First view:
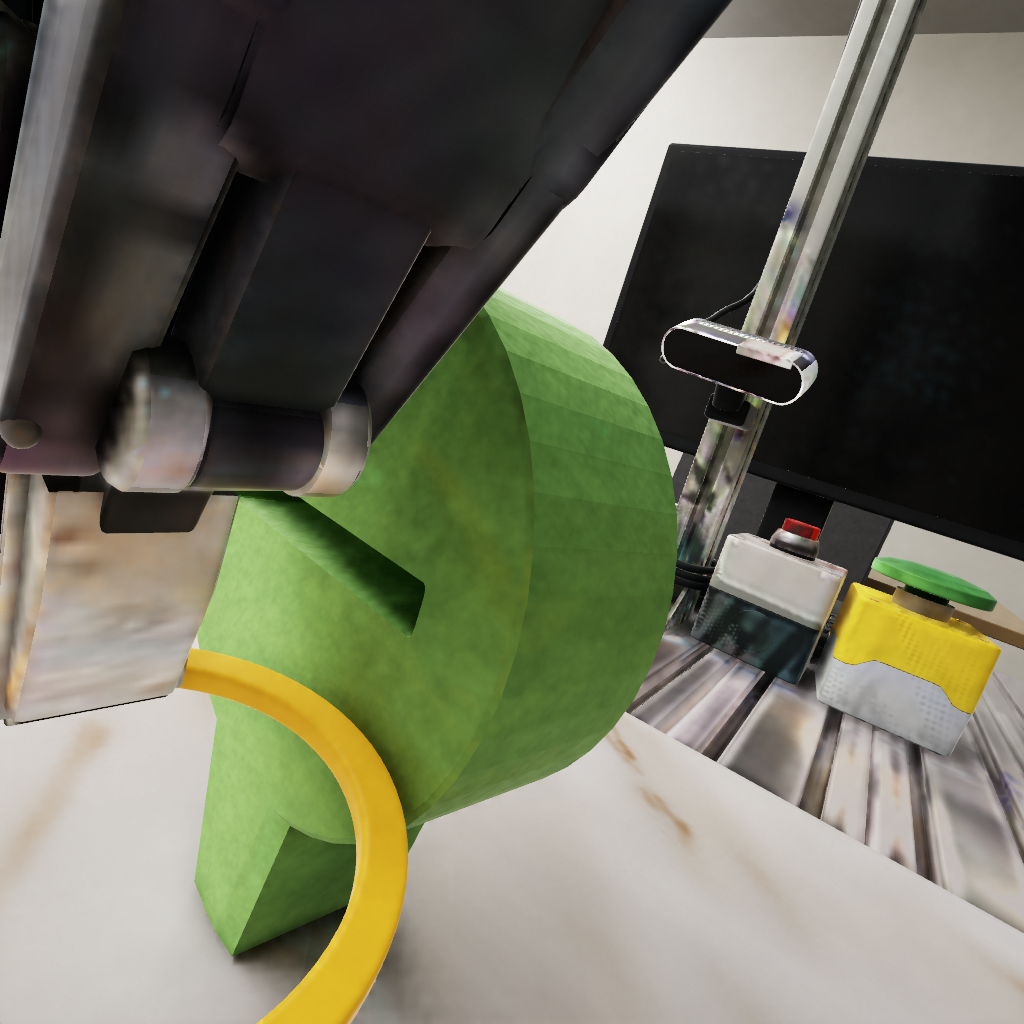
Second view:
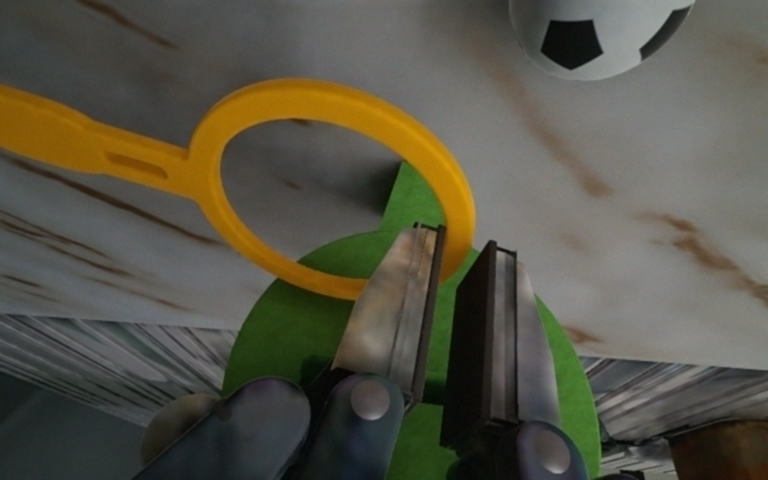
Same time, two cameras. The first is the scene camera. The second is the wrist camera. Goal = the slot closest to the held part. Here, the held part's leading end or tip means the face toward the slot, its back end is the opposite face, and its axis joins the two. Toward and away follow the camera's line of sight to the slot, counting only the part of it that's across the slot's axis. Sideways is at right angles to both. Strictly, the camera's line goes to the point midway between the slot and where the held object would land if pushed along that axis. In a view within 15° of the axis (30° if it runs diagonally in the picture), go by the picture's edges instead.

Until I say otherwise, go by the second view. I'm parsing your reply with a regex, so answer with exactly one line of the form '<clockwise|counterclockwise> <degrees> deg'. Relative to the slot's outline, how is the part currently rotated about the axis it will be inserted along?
clockwise 8 deg

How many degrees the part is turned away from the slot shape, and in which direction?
8° clockwise

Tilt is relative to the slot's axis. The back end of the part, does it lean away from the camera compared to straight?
Yes

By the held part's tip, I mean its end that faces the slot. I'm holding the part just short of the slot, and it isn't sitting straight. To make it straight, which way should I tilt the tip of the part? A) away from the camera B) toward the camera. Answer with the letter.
A

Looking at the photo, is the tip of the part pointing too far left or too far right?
It's pointing too far right.

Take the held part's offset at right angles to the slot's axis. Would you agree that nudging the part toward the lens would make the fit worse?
No

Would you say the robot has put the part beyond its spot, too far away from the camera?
Yes

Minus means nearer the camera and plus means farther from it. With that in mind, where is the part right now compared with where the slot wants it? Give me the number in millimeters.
+11 mm

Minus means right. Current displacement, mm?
36 mm

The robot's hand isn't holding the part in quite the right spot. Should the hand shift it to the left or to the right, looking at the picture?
It should shift it to the right.
